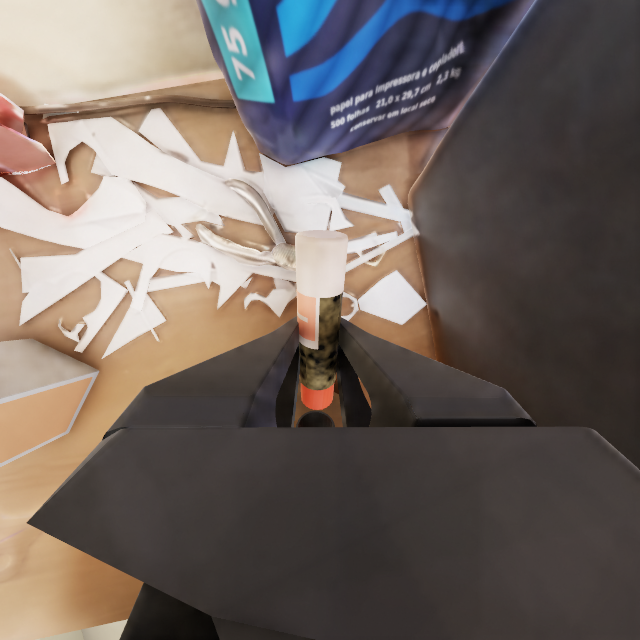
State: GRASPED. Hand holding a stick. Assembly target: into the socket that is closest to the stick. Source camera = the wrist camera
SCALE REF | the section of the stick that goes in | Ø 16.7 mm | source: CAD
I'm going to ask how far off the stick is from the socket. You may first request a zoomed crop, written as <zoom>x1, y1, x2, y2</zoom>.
<zoom>240, 300, 420, 480</zoom>
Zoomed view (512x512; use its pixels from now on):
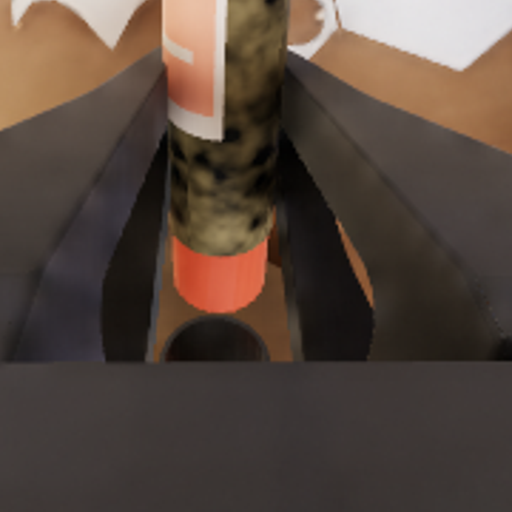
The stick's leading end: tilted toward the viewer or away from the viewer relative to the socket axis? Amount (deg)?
0°
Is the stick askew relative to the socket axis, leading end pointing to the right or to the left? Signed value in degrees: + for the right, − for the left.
0
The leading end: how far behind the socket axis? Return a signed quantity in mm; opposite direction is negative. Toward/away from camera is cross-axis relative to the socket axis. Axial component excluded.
2.3
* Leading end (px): [219, 277]
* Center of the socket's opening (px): [215, 362]
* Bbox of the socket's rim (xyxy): [164, 318, 265, 412]
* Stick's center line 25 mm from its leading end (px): [222, 173]
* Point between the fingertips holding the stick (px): [222, 79]
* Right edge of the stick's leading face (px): [264, 278]
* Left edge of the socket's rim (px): [164, 361]
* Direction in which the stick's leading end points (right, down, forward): [-0.03, 0.86, 0.51]
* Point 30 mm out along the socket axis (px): [217, 258]
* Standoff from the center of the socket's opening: 22.5 mm
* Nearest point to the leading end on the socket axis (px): [217, 287]
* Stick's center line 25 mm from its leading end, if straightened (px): [221, 174]
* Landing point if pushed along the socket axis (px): [216, 352]
